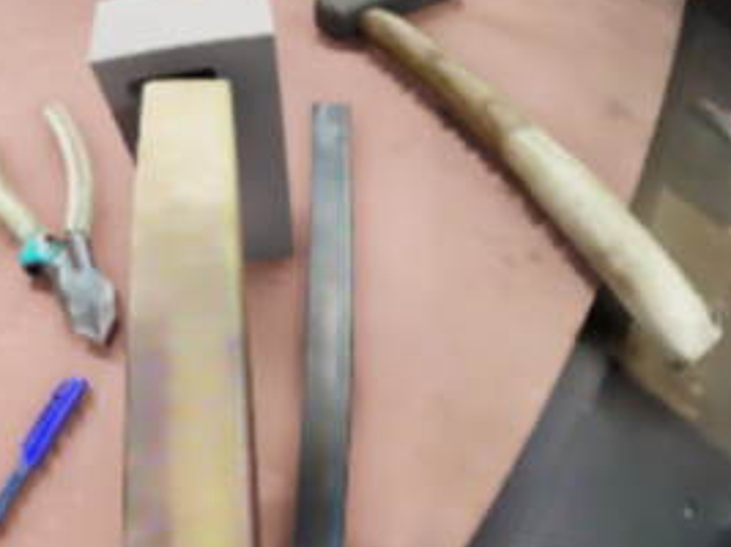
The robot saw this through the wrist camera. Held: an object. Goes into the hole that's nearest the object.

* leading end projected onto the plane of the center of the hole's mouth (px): (188, 111)
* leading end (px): (188, 127)
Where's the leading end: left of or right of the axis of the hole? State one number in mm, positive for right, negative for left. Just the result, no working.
1.8
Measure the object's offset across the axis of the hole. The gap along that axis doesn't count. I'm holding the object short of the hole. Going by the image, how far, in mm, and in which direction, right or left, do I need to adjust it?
1.8 mm, left
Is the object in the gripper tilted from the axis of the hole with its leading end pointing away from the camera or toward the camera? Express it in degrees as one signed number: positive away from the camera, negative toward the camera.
6
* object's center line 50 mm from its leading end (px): (189, 249)
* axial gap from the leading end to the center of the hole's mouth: 7.7 mm
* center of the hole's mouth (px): (182, 119)
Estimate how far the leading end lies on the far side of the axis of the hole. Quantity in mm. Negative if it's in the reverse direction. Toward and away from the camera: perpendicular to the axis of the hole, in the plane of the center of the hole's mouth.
-4.0
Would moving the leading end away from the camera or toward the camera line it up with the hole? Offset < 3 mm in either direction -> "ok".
away
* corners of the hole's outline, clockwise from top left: (124, 82), (214, 67), (233, 154), (157, 164)
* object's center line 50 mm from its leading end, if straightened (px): (191, 261)
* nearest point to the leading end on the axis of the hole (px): (183, 136)
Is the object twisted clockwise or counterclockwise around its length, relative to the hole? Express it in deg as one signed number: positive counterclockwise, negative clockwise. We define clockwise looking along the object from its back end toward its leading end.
-10
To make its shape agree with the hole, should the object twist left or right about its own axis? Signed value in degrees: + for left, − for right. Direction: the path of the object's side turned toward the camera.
10
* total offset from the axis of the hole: 4.4 mm
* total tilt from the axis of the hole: 7°
